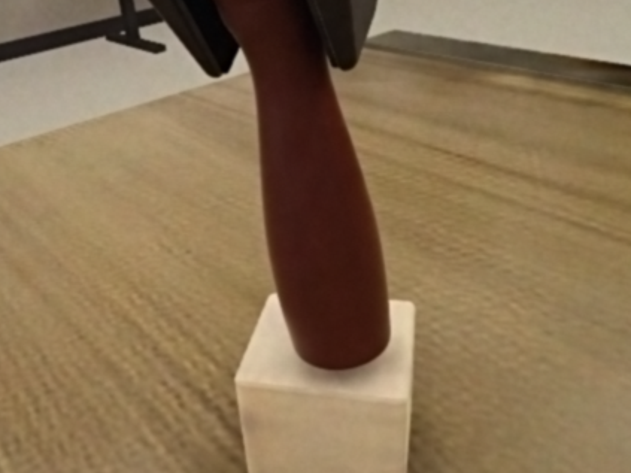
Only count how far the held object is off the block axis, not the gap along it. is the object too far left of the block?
no

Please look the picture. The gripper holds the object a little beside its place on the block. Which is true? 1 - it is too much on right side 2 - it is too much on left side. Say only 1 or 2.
1

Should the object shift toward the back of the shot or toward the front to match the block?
Toward the back

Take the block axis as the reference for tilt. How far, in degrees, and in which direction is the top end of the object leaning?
6° to the left
